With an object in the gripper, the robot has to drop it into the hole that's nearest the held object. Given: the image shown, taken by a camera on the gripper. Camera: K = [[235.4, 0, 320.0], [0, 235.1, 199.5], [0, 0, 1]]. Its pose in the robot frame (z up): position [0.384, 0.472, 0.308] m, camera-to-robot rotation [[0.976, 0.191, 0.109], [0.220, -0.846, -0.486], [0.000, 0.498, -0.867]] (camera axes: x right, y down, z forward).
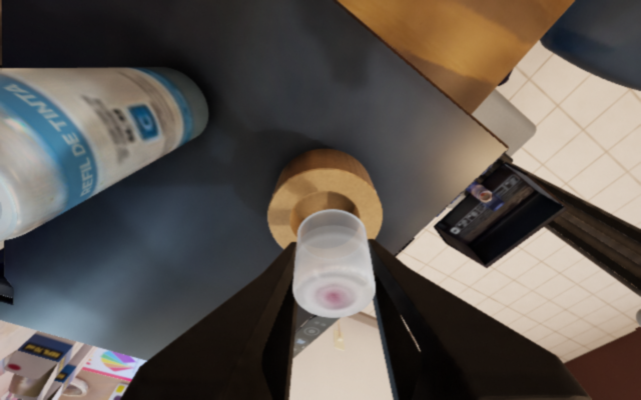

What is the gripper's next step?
Swing the object's back end 3.3 deg toward the camera, pivoting on its leading end. Shift the object 3.2 mm left. Then push it straight in.
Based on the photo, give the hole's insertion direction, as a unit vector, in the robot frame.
[0.00, 0.00, -1.00]
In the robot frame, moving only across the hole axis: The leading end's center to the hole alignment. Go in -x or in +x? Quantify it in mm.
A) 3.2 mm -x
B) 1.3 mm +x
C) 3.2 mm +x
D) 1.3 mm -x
A
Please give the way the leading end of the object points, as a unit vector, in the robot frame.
[0.00, 0.06, -1.00]
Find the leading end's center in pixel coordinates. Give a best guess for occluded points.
(331,236)
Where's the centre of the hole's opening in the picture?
(324,221)
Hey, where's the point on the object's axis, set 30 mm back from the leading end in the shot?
(333,286)
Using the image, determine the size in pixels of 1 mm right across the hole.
1.8
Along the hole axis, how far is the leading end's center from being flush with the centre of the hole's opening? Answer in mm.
12.8 mm
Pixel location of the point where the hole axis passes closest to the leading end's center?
(325,236)
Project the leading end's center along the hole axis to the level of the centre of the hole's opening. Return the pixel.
(330,222)
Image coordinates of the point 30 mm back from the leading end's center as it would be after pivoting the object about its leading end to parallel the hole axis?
(334,283)
